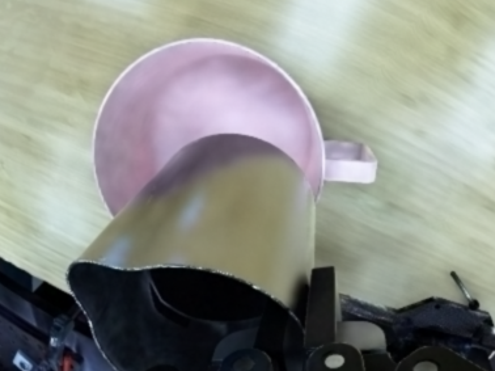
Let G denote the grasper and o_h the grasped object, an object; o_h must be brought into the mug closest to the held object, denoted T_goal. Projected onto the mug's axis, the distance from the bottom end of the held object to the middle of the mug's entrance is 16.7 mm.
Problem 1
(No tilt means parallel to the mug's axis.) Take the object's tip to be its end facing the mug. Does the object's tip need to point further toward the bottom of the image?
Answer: Yes

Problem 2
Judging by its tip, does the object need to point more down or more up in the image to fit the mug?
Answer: down

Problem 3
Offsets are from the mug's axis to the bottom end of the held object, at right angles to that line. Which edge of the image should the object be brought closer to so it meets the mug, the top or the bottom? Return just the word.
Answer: top

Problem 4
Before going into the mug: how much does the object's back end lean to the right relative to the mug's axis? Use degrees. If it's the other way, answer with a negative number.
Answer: 1

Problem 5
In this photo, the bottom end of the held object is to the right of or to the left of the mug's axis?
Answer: right

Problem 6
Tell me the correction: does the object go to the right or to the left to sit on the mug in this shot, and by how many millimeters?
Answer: To the left, 19.5 millimeters
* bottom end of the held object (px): [233, 209]
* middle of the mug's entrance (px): [199, 165]
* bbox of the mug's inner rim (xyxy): [95, 41, 321, 270]
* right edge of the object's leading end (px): [314, 208]
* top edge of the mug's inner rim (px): [192, 42]
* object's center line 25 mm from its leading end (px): [225, 239]
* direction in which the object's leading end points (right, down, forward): [-0.01, -0.55, 0.84]
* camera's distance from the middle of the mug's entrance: 19.3 cm
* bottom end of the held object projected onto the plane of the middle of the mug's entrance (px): [239, 197]
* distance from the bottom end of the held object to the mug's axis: 2.59 cm
